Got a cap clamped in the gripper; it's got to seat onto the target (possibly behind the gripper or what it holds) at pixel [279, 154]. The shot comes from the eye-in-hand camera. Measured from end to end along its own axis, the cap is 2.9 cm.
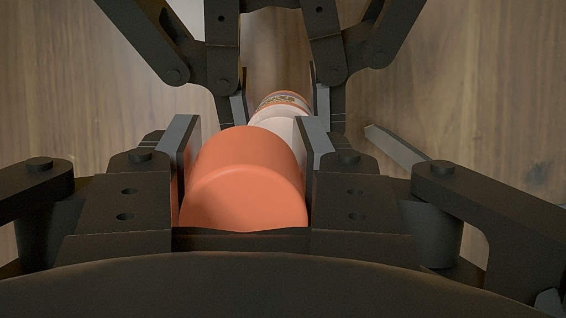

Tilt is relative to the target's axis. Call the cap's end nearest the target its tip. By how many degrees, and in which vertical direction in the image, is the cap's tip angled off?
9° up
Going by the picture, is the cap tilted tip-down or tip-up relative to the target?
tip-up
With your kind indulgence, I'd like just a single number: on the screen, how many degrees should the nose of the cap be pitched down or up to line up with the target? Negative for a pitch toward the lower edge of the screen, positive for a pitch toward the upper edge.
-9°
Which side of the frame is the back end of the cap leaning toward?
Right
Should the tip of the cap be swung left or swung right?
It should be swung right.
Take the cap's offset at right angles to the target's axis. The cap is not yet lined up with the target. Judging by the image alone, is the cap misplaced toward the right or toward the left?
Toward the left
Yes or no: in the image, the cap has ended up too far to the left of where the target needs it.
Yes
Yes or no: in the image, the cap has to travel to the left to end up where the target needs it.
No
